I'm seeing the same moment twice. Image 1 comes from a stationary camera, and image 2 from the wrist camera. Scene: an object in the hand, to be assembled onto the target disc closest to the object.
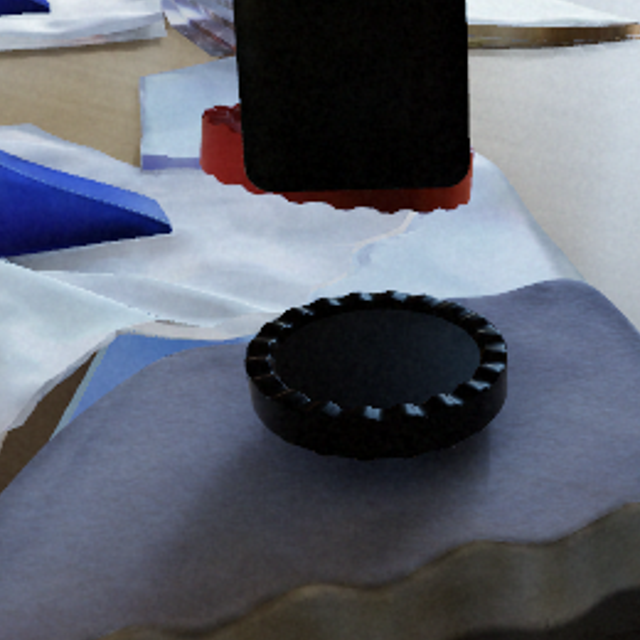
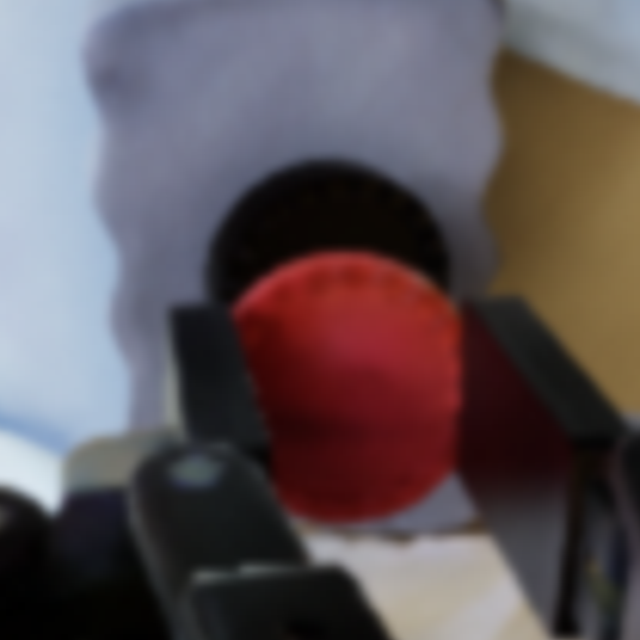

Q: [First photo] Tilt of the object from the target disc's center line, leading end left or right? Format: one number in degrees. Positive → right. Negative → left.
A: -8
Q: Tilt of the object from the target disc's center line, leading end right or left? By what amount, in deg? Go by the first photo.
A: Left, 8°
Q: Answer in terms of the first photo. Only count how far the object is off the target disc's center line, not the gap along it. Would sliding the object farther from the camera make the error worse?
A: Yes
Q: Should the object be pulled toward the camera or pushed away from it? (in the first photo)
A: pulled
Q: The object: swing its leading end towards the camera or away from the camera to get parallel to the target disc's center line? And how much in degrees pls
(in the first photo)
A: Away, 9°
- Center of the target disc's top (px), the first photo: [378, 345]
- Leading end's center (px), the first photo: [338, 181]
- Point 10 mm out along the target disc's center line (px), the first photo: [377, 270]
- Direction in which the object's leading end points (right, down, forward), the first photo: [-0.16, 0.95, 0.26]
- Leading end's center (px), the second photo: [342, 381]
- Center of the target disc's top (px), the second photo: [336, 290]
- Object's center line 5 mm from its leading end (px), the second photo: [350, 393]
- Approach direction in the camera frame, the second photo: [-0.21, -0.37, 0.90]
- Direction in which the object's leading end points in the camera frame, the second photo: [-0.06, -0.24, 0.97]
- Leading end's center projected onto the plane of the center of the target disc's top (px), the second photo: [293, 321]
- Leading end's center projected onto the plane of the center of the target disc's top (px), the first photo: [343, 325]
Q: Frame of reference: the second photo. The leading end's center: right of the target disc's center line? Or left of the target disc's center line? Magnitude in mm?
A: Left, 6 mm
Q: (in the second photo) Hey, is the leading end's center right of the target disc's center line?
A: No
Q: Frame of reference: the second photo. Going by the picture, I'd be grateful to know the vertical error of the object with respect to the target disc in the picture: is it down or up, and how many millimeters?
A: Down, 4 mm
